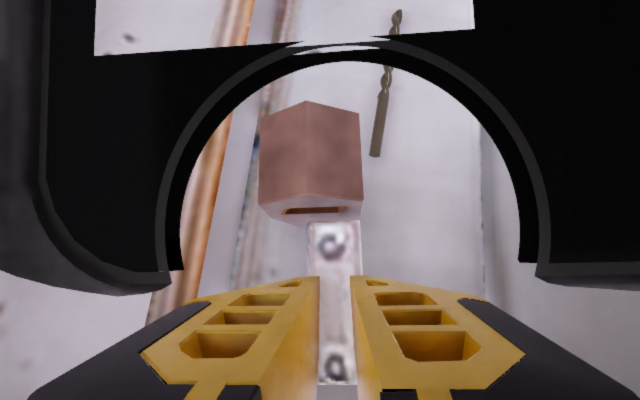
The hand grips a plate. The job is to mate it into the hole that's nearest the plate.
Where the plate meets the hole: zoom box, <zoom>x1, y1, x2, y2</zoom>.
<zoom>200, 100, 500, 400</zoom>
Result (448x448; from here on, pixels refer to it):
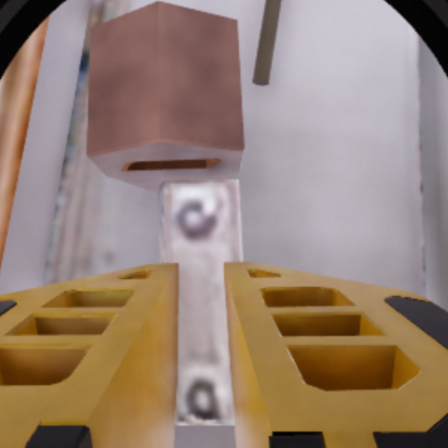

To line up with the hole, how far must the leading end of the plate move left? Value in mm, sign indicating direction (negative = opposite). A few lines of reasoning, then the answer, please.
Leading end at (197, 179), hole at (169, 165)
Gap along the axis ≈ 3.1 mm
Pushed straight in, it lands at (196, 164)
Its miss has a component of 27.6 px right
Scale that way ≈ 4.94 px/mm
Offset = 27.6 / 4.94 = 5.6 mm
Answer: +5.6

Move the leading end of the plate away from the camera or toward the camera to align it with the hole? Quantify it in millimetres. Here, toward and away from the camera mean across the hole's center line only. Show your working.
Leading end at (197, 179), hole at (169, 165)
Gap along the axis ≈ 3.1 mm
Pushed straight in, it lands at (196, 164)
Its miss has a component of 0.3 px away from the camera
Scale that way ≈ 1.18 px/mm
Offset = 0.3 / 1.18 = 0.3 mm
Answer: 0.3 mm toward

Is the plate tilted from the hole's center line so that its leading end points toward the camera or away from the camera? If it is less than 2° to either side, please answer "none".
Toward

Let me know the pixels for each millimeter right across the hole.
4.9

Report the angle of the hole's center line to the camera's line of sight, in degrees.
76

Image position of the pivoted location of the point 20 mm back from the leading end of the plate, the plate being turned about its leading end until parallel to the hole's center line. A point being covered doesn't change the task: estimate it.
(200, 282)
